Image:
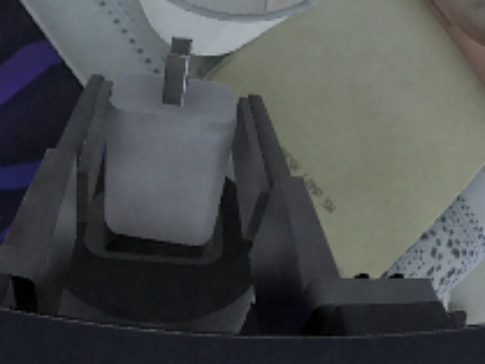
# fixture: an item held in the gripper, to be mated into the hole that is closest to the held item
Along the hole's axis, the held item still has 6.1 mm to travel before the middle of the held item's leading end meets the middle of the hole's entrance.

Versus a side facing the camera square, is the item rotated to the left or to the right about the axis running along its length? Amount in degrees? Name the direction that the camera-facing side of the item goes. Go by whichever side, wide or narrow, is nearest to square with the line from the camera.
3 deg left
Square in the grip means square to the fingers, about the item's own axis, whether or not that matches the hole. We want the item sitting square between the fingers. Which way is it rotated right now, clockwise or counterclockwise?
Right now it's rotated clockwise, by 6°.
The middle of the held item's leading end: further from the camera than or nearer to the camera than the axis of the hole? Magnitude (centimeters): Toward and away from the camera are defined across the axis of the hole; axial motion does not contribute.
0.2 cm nearer
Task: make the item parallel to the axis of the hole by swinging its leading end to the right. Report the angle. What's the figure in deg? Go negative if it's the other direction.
1
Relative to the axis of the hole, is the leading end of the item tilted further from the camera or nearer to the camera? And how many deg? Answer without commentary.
1 deg nearer
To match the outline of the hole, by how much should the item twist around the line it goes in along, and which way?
Anticlockwise, 5°.
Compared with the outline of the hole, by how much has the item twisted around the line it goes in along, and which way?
Clockwise, 5°.
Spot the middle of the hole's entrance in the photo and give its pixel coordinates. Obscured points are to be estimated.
[155, 224]
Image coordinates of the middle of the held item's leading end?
[160, 217]
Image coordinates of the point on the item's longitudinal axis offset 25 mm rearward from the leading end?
[166, 166]
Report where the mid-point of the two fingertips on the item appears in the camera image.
[173, 110]
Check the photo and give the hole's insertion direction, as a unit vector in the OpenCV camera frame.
[-0.06, 0.84, 0.53]
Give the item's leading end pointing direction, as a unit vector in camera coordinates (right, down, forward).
[-0.08, 0.85, 0.52]
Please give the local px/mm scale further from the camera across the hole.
1.9
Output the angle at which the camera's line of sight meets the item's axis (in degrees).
45
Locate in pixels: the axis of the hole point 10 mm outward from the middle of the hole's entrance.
[156, 206]
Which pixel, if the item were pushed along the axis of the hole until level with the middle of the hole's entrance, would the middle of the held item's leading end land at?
[159, 228]
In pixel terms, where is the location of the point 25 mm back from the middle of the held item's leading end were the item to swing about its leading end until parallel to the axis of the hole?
[165, 167]
